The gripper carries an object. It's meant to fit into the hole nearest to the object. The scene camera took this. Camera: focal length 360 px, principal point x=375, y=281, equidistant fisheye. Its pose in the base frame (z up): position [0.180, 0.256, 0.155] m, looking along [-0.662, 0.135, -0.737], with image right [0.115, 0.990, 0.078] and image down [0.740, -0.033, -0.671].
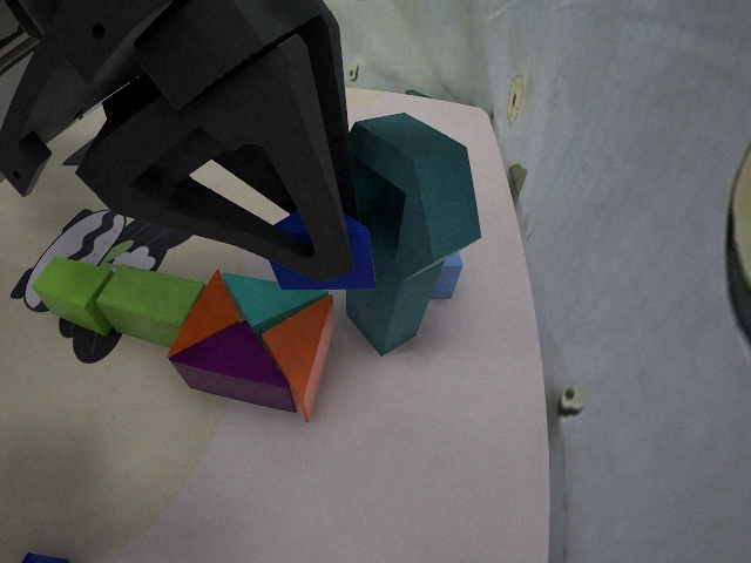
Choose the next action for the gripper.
Swing the object's back end 9° toward the top of the picture, pivoting on its leading end. Turn it 6° clockwise, as seen from its back end. Shift the object 7.9 mm toward the top of the picture and 8.0 mm nearer to the camera. Then push it straight in.

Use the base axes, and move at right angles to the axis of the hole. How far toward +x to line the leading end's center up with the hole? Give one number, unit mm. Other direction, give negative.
0.0

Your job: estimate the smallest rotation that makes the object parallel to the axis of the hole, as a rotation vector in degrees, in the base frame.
[-7, -4, -5]

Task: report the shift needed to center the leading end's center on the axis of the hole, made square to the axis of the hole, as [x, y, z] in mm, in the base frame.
[0.0, 0.0, 11.2]

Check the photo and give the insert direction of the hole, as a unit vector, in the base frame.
[-0.50, 0.87, 0.00]

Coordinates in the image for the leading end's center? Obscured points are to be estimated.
x=349, y=242

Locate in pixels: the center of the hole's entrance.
x=374, y=208

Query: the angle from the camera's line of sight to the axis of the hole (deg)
59

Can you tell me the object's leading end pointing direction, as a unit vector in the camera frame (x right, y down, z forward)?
[0.75, -0.54, 0.39]

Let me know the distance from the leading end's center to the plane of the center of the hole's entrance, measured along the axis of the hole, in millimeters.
10.4

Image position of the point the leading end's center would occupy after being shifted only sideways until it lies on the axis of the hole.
x=350, y=217

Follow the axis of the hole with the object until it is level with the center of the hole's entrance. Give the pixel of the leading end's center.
x=372, y=232
